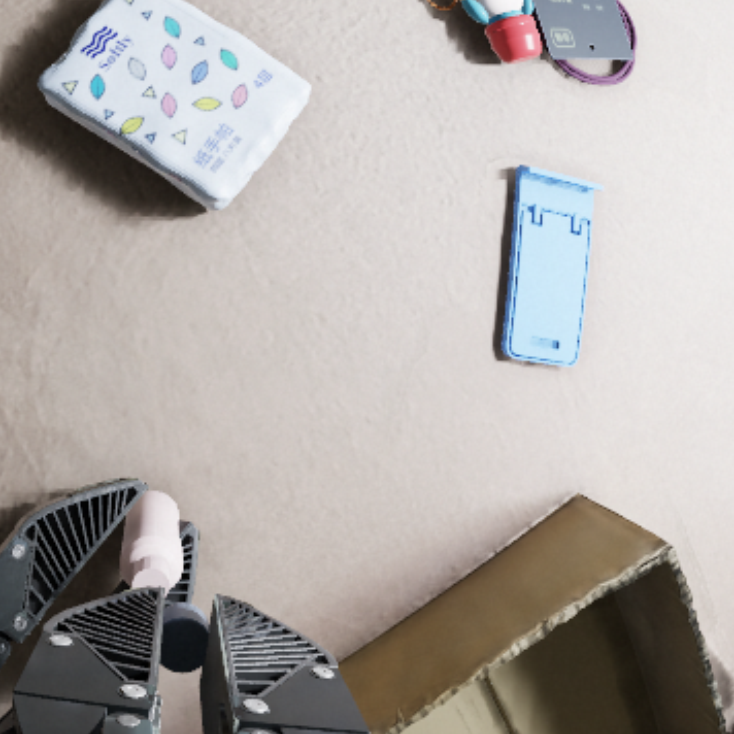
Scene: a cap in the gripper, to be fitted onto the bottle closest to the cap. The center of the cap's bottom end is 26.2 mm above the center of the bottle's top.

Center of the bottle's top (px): x=151, y=585
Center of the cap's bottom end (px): x=181, y=628
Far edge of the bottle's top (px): x=151, y=603
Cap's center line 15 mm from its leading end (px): x=182, y=647
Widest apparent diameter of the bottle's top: 37 px
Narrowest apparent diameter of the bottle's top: 34 px
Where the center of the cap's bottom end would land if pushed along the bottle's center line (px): x=179, y=590
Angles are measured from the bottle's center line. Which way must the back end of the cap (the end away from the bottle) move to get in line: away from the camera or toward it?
Away from the camera
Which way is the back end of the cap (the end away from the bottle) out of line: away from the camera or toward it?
Toward it
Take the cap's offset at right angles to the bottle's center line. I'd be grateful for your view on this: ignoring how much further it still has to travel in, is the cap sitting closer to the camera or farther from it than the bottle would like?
farther
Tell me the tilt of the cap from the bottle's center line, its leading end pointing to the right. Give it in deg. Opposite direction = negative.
1
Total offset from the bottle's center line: 8.8 mm
